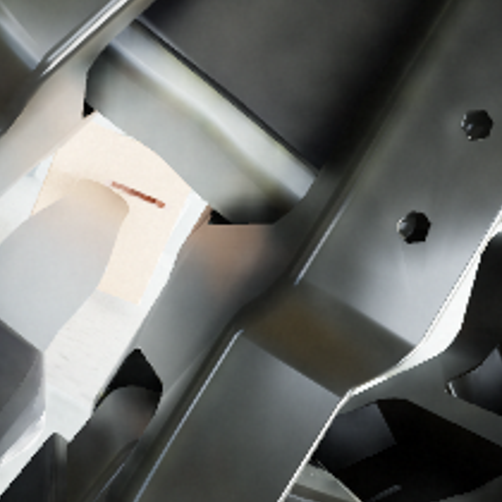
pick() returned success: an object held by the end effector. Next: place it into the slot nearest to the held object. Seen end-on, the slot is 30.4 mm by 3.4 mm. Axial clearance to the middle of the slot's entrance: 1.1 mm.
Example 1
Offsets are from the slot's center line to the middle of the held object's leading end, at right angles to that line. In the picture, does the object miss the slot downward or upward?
It misses upward in the picture.

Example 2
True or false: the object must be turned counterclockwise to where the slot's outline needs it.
True

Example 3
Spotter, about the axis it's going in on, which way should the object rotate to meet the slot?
Counterclockwise

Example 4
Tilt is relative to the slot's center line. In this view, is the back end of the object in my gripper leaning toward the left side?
Yes

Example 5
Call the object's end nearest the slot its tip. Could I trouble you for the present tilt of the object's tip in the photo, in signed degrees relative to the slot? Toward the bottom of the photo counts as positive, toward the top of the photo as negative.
-6°

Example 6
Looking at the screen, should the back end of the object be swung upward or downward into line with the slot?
upward

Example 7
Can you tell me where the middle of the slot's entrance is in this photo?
(138, 194)

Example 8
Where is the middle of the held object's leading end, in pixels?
(109, 188)

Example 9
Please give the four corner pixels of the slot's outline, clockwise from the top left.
(112, 180), (166, 203), (163, 209), (110, 186)

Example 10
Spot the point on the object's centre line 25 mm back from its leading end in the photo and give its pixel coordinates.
(102, 199)

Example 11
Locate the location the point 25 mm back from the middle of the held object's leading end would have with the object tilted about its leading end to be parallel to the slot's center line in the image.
(115, 193)

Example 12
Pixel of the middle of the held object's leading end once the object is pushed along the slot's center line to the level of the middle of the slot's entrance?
(109, 188)
